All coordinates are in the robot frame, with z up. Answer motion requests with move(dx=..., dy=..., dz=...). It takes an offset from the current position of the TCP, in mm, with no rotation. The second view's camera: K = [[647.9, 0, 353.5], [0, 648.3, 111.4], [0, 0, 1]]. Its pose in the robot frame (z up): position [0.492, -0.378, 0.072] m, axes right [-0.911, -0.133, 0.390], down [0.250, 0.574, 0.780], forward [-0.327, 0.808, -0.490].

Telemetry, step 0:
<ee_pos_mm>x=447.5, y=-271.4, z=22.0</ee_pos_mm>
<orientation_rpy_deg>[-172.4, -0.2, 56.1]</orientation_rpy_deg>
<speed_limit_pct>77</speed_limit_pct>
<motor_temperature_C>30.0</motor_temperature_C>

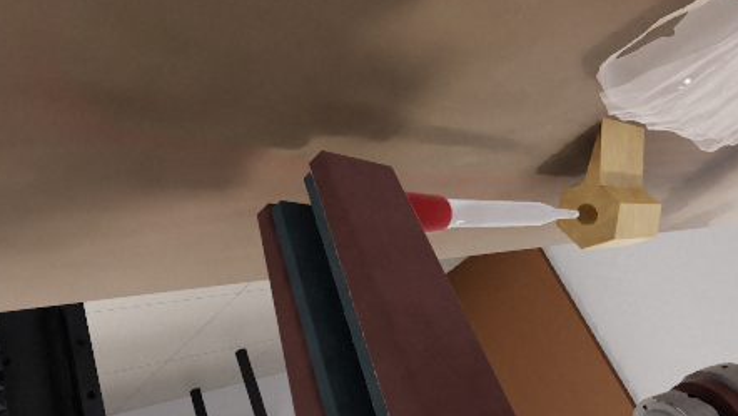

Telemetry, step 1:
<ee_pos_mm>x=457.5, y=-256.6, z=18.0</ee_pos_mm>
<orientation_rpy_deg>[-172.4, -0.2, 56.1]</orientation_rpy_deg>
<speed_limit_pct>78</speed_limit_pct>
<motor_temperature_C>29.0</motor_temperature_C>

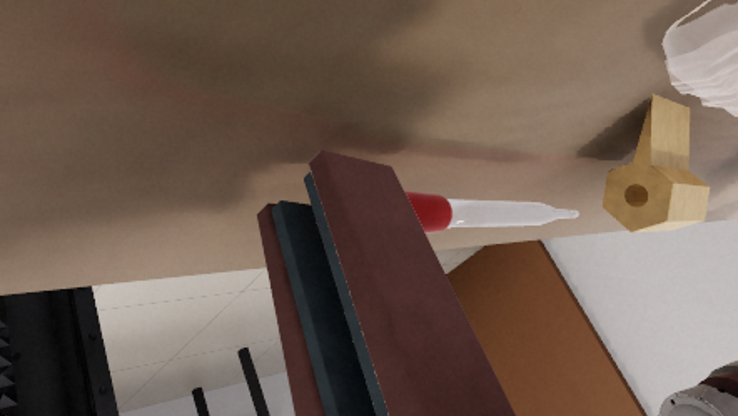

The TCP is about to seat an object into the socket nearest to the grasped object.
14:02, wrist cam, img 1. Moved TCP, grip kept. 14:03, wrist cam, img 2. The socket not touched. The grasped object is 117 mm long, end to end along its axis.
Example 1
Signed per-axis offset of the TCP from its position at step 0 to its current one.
x=10.0, y=14.8, z=-4.0
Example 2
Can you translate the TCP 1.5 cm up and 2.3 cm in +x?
move(dx=23.0, dy=0.0, dz=15.0)
